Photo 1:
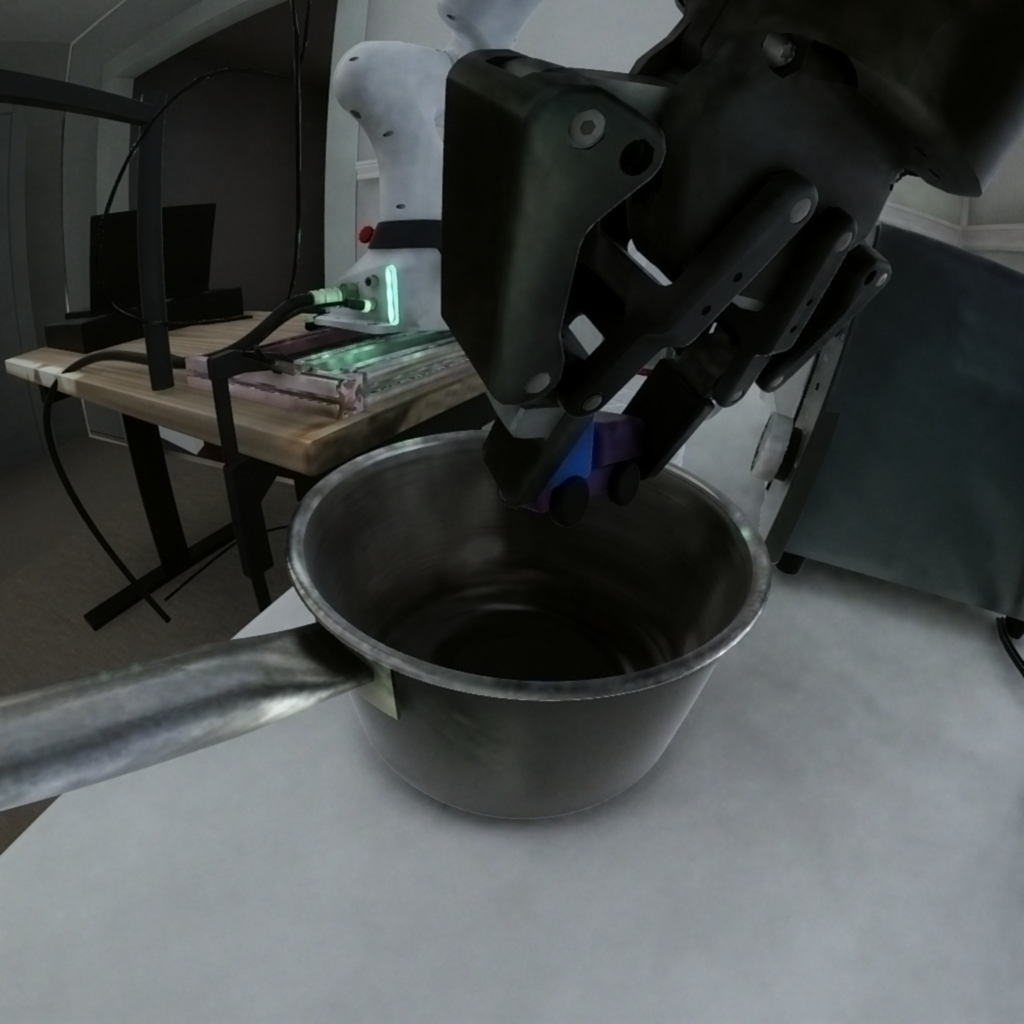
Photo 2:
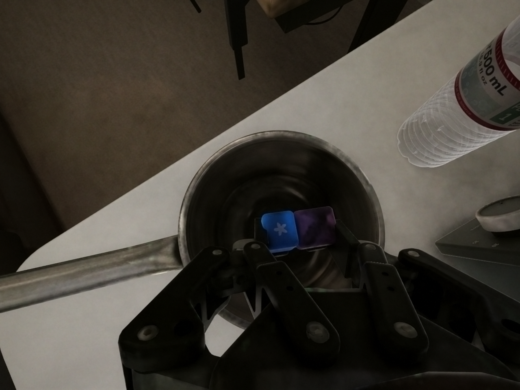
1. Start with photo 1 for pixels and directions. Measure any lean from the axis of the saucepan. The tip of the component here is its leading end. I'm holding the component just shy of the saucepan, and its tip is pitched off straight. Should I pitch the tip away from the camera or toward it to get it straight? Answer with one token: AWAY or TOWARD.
AWAY

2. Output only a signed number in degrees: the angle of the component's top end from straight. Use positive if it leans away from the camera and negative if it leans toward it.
9

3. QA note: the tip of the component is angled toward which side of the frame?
Right

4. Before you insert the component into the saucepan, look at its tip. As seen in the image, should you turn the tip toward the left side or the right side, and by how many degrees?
The left side, 3 degrees

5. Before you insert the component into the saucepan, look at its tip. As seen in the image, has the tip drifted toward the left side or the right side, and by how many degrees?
The right side, 3 degrees

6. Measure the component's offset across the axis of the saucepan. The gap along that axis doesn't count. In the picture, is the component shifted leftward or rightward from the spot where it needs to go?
It's shifted rightward.

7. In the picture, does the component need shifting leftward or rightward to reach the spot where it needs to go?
It needs shifting leftward.

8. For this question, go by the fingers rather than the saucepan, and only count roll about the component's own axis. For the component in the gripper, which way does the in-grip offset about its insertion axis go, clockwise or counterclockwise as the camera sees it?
counterclockwise
